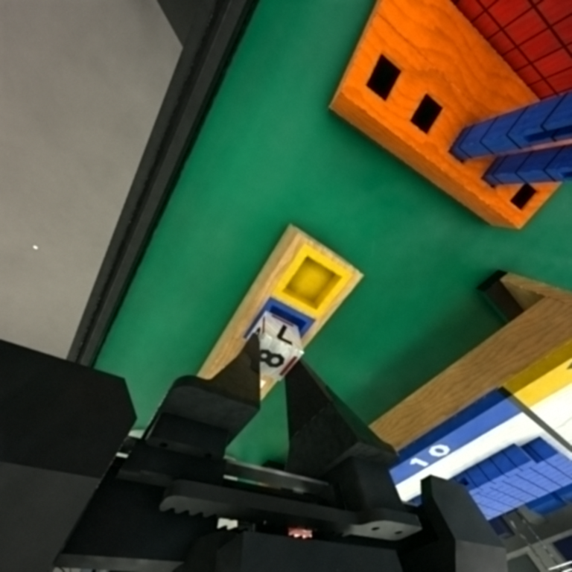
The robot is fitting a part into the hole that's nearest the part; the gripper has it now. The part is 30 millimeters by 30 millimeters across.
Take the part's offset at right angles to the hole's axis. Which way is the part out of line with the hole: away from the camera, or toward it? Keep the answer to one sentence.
It is out of line away from the camera.
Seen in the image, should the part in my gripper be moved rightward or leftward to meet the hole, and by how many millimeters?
Rightward, 5.8 mm
